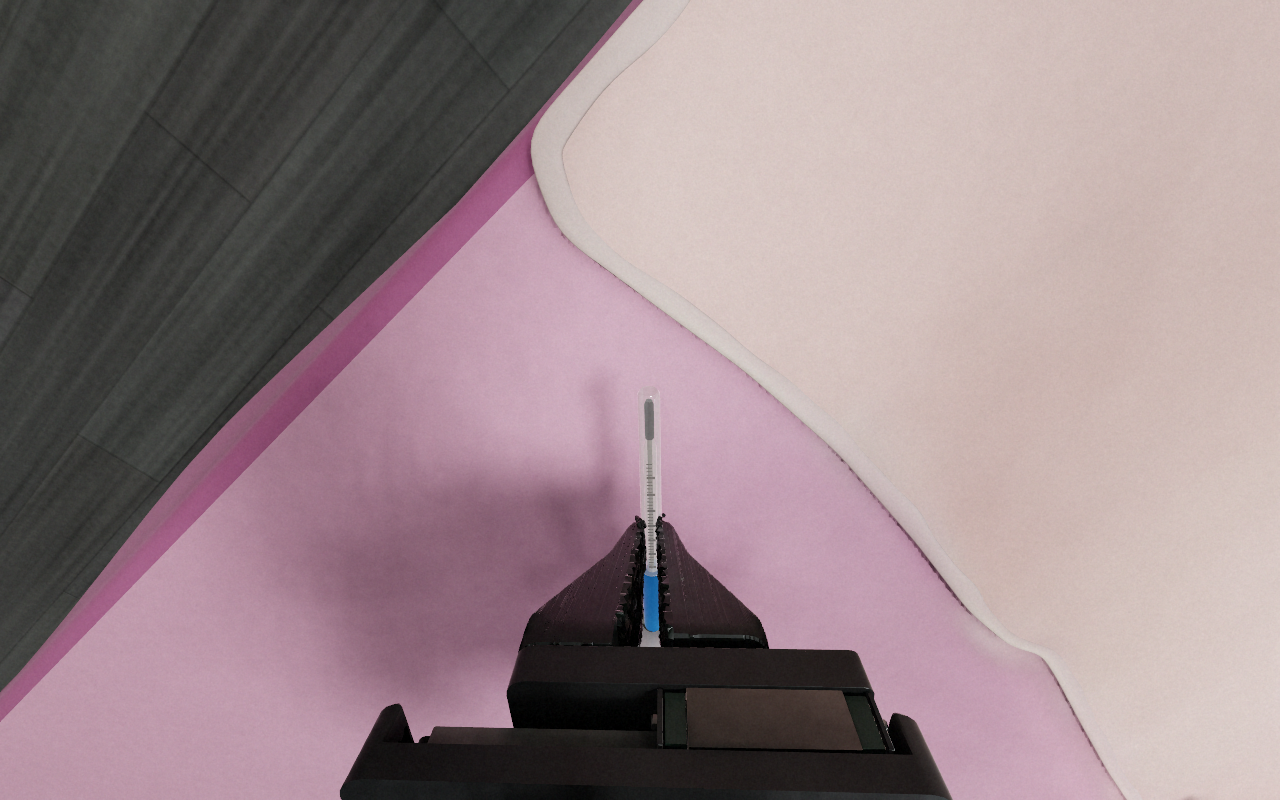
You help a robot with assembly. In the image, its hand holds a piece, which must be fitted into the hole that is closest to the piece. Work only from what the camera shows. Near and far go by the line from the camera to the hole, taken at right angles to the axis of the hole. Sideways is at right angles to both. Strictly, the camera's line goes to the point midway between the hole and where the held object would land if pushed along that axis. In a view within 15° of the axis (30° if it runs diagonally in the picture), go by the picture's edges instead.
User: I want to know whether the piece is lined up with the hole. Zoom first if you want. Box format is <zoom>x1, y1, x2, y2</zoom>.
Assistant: <zoom>600, 580, 700, 680</zoom>
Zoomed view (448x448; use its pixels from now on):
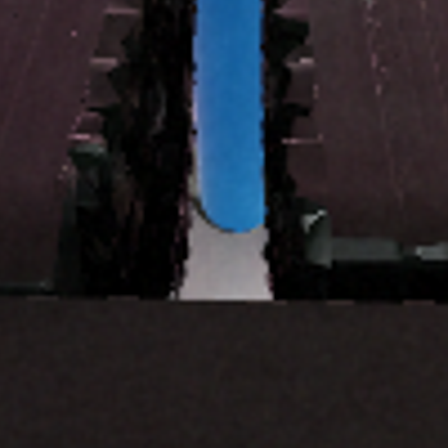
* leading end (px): (239, 197)
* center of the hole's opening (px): (233, 186)
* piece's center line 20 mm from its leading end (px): (236, 81)
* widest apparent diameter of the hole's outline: 98 px
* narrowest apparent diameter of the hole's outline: 89 px
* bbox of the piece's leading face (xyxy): [199, 161, 278, 235]
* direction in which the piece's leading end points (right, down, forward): [0.03, 0.82, 0.58]
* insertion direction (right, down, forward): [-0.17, 0.70, 0.69]
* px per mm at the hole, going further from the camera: 9.8
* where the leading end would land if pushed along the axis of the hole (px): (236, 202)
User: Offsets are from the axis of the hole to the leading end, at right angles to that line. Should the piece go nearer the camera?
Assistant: No
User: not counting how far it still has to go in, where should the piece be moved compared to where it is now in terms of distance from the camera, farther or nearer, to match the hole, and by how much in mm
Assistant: farther, 1.3 mm
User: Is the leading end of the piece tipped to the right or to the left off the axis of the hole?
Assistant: right
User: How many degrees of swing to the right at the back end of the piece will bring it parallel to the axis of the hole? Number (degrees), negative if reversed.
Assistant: 14
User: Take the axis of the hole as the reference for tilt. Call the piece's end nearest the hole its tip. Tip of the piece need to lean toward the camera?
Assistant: No
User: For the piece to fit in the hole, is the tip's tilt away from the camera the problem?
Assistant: No
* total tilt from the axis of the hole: 15 degrees
